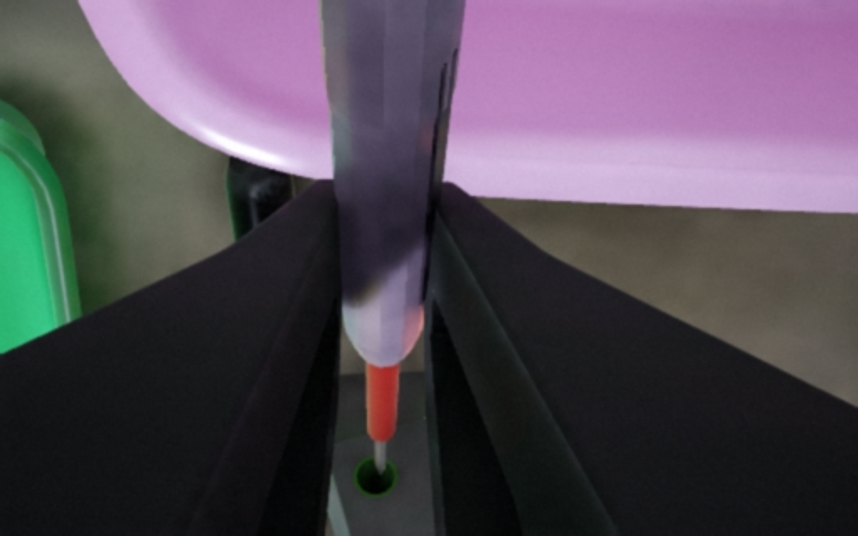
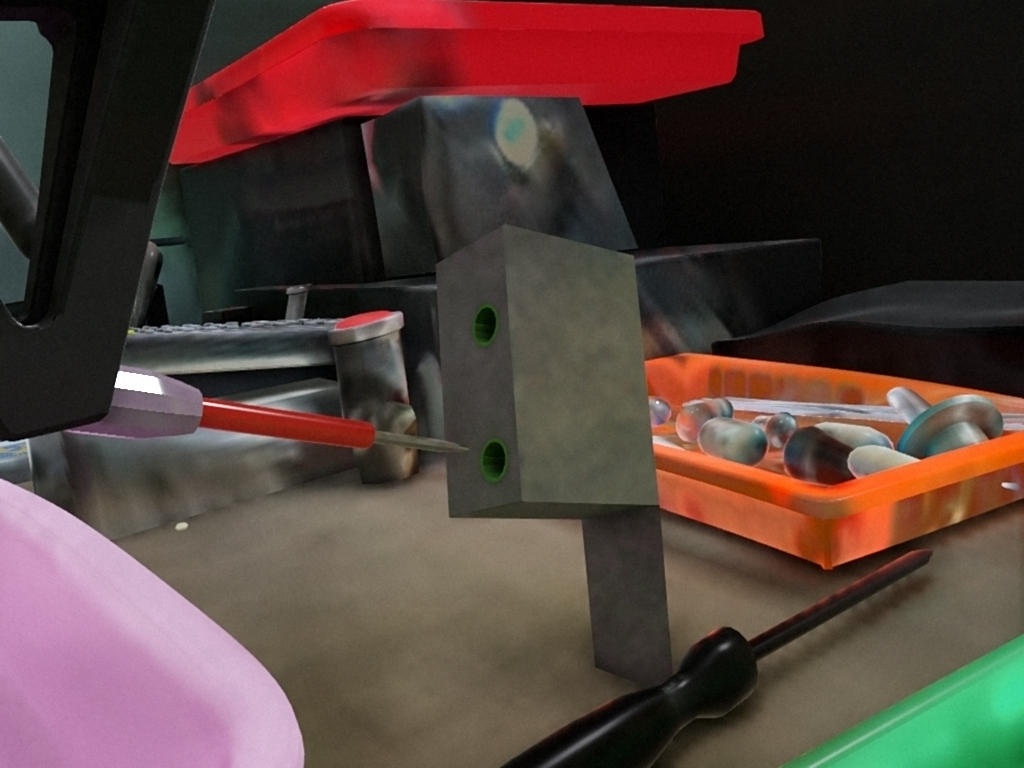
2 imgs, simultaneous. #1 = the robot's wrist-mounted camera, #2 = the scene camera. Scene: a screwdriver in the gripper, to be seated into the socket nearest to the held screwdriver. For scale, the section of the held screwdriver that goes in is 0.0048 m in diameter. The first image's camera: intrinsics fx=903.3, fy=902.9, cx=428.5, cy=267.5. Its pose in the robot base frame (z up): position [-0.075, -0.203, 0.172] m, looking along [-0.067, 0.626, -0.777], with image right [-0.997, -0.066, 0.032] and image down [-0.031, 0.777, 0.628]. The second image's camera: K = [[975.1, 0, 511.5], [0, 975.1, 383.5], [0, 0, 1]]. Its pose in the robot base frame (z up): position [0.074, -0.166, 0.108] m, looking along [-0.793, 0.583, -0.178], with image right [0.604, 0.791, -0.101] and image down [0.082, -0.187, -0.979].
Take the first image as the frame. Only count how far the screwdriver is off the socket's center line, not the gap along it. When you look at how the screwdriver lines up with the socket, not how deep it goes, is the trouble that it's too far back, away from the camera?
No
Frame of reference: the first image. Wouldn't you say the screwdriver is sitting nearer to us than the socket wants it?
Yes
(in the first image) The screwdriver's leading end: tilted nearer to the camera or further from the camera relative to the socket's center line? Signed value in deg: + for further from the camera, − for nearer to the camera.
3.5
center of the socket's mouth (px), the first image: (375, 476)
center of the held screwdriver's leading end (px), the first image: (380, 472)
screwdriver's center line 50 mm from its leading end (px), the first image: (383, 356)
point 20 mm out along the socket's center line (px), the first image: (378, 433)
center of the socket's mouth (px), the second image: (493, 460)
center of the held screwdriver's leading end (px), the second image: (467, 449)
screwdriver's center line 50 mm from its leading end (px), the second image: (218, 415)
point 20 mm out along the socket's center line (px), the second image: (406, 455)
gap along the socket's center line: 6.1 mm
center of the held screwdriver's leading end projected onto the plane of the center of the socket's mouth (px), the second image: (492, 451)
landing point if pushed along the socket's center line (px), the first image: (379, 484)
